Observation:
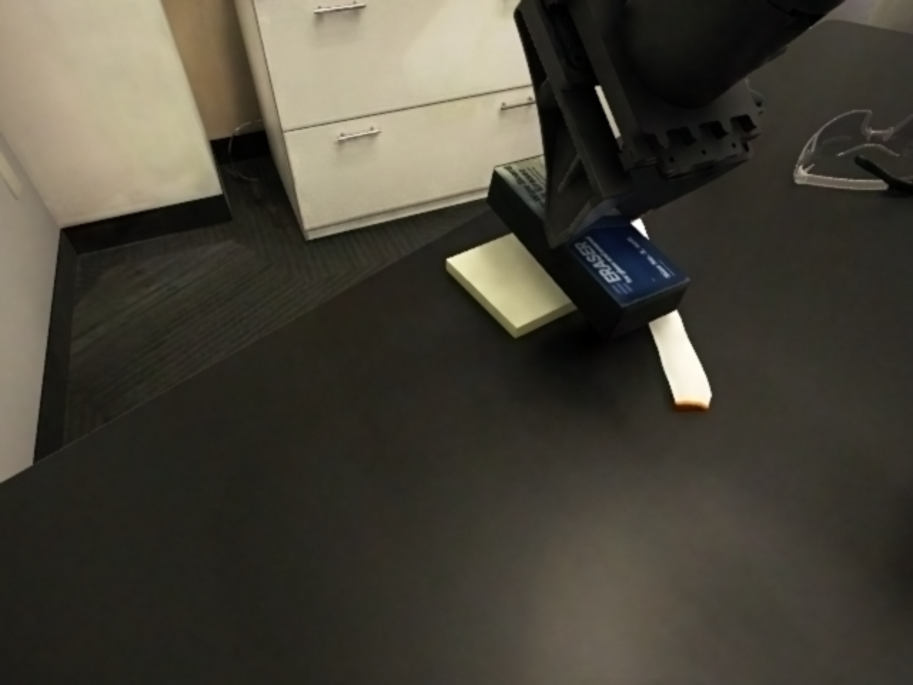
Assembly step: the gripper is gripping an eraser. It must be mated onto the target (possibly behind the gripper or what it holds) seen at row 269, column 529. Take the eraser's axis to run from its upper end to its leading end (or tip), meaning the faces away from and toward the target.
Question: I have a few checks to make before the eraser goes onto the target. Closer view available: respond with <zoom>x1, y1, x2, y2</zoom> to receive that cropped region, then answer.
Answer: <zoom>350, 80, 790, 520</zoom>
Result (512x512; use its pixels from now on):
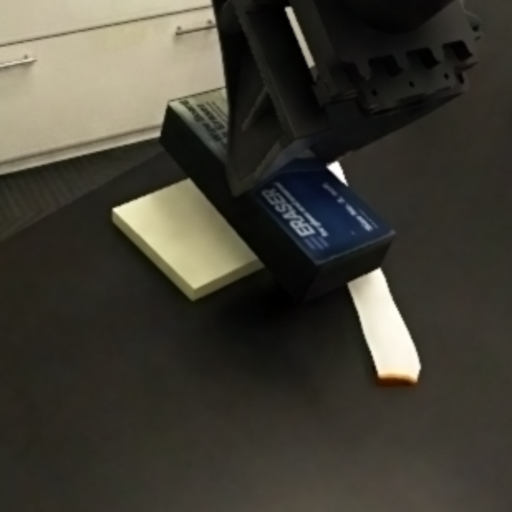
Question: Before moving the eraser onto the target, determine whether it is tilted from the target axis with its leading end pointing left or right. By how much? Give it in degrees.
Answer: Left, 10 degrees
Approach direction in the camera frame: [0.04, 0.70, 0.71]
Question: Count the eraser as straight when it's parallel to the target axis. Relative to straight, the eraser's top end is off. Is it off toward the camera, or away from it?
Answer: toward
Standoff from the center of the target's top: 13.8 mm
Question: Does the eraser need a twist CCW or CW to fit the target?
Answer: It needs a 2° twist CCW.
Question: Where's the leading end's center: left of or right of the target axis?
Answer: Right
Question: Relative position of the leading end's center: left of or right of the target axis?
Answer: Right
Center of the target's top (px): (209, 220)
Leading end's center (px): (262, 202)
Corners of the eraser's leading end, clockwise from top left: (157, 142), (234, 121), (380, 270), (297, 305)
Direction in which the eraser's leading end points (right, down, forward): [-0.11, 0.61, 0.78]
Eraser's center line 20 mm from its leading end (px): (273, 173)
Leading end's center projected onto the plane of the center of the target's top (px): (259, 223)
